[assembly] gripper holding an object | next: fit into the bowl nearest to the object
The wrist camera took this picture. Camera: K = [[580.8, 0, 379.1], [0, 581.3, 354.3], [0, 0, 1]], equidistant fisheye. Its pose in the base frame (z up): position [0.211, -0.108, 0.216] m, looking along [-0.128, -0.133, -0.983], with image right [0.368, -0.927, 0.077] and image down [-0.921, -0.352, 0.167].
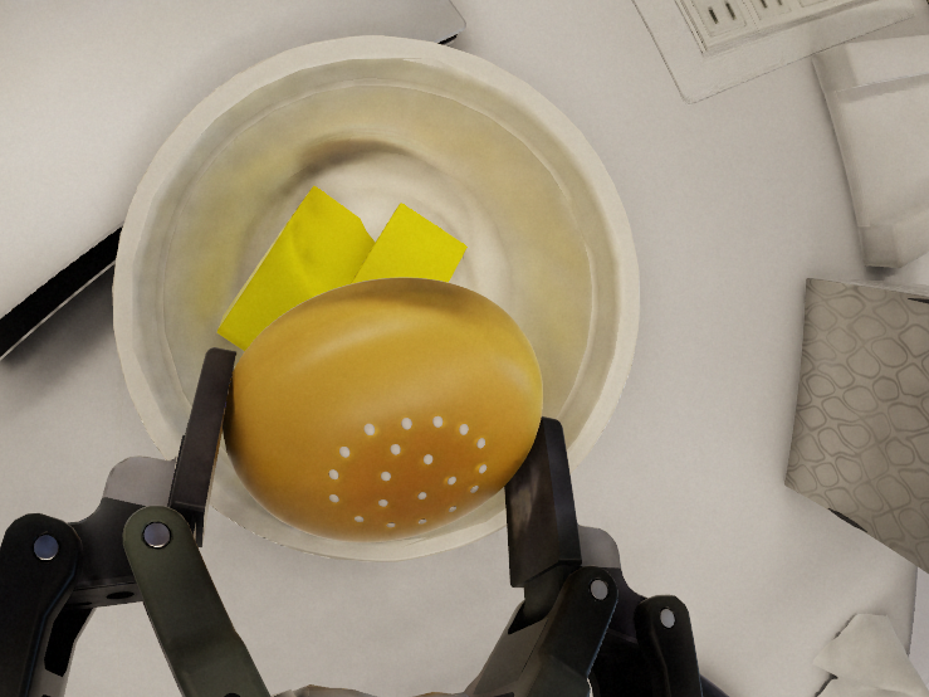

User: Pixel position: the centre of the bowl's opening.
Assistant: [387, 309]
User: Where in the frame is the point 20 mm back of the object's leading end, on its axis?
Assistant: [400, 477]
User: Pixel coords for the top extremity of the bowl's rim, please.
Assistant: [387, 58]
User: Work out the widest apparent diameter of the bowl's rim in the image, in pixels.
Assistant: 483 px
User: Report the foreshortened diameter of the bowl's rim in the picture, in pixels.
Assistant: 478 px
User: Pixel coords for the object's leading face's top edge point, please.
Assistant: [400, 273]
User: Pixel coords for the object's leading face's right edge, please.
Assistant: [530, 398]
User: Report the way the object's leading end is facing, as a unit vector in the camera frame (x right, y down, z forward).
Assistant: [-0.16, -0.60, 0.78]
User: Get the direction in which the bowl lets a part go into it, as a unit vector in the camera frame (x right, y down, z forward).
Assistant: [-0.08, -0.17, 0.98]
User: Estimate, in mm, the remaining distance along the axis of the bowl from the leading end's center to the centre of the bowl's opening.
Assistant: Unclear from nearly end-on: about 15 to 32 mm. A look from the side would help.
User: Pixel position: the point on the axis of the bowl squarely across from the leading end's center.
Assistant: [398, 320]
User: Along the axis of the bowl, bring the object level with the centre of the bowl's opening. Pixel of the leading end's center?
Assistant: [375, 386]
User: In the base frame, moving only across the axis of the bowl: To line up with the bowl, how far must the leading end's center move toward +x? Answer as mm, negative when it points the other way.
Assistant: 20.9
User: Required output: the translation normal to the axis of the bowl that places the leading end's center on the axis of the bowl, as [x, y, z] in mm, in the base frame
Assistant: [20.9, 4.9, 0.0]
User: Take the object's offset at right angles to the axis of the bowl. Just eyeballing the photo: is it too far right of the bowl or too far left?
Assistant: It's too far left.
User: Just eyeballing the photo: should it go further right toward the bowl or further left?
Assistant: It should go further right.
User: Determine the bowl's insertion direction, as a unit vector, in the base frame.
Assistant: [0.00, 0.00, -1.00]
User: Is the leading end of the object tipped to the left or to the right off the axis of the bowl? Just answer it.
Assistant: left
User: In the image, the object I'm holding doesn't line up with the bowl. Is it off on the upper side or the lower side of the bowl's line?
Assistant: lower
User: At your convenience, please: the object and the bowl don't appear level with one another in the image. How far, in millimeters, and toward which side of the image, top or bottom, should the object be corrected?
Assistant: Toward the top, 21.3 mm
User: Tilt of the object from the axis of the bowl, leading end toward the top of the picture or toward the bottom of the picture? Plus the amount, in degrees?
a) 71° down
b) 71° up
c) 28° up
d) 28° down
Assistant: c
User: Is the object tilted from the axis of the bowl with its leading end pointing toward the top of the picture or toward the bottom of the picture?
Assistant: up
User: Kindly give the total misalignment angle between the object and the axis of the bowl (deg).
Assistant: 28°
